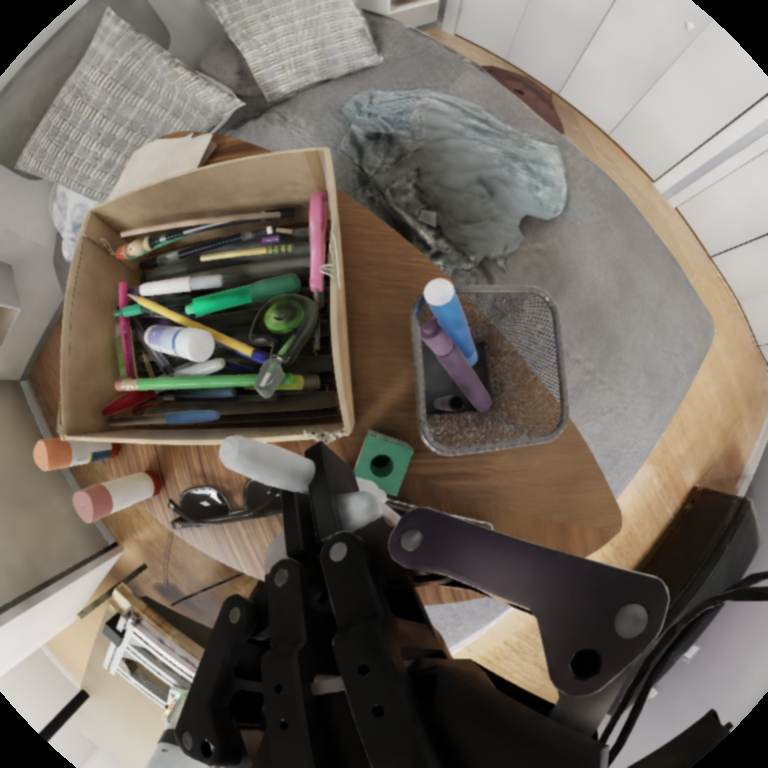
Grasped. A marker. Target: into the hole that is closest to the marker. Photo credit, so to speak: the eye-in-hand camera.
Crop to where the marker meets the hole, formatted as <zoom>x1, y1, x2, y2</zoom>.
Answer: <zoom>340, 420, 440, 520</zoom>
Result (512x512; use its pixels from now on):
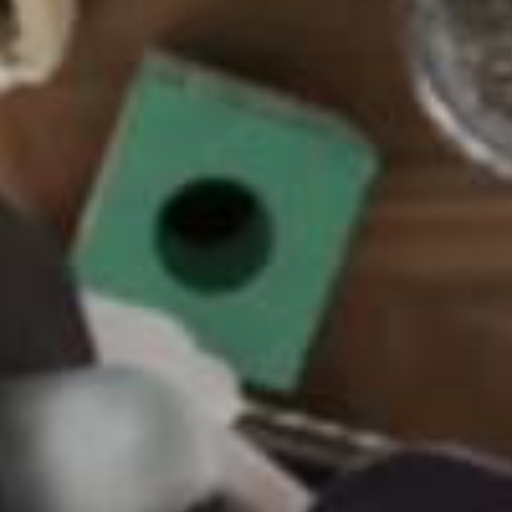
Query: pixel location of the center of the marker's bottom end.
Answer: [235, 407]
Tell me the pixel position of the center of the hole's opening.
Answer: [213, 236]
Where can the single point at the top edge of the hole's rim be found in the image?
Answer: [213, 177]
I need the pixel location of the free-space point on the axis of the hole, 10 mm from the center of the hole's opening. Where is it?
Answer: [216, 249]
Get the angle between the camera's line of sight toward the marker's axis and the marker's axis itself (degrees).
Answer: 20.9°
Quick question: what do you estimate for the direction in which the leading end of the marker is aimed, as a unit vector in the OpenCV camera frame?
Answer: [0.35, 0.40, 0.85]
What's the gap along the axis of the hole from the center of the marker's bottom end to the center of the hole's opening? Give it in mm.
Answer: Unclear from nearly end-on: about 56 to 82 mm. A side view would help.
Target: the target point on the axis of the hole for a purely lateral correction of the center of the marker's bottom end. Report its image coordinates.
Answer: [240, 361]
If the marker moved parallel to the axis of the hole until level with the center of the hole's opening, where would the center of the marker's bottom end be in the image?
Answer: [210, 269]
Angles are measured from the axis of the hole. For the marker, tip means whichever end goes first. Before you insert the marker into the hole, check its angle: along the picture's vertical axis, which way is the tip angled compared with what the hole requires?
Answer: Down
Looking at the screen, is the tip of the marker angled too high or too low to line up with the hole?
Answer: Too low
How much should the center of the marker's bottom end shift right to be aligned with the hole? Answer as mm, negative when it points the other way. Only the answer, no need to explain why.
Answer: 0.5
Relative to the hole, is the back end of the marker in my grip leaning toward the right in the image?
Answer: No
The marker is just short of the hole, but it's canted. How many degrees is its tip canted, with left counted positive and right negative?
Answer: -22.8°
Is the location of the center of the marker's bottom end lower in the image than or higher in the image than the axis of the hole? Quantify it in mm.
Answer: lower, 4.8 mm
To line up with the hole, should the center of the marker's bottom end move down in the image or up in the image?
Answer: up
